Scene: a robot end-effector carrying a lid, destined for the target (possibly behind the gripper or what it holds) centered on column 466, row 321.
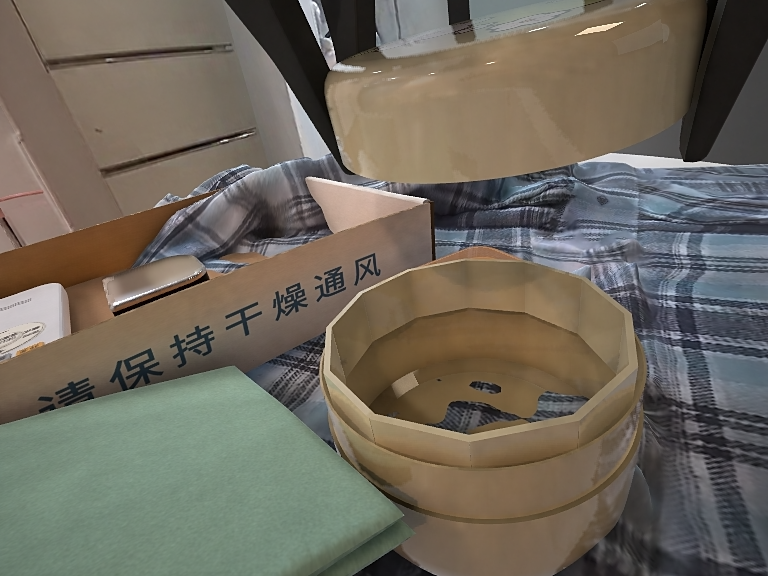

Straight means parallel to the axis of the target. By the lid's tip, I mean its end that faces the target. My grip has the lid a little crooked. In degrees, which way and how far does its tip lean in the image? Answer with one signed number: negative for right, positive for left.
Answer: -2°
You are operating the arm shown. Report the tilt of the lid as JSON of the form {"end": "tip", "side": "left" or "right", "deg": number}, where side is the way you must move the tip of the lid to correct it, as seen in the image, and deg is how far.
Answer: {"end": "tip", "side": "left", "deg": 2}
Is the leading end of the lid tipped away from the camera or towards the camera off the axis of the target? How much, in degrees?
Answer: Away, 7 degrees
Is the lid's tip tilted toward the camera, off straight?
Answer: No.
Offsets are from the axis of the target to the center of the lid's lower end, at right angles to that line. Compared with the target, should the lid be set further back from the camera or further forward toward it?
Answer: Further forward
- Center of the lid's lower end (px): (494, 119)
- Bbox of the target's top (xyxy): [322, 258, 638, 438]
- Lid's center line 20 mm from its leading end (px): (488, 19)
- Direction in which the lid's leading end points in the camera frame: [0.22, 0.81, 0.55]
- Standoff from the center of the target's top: 39.6 mm
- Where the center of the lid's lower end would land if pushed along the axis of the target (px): (499, 269)
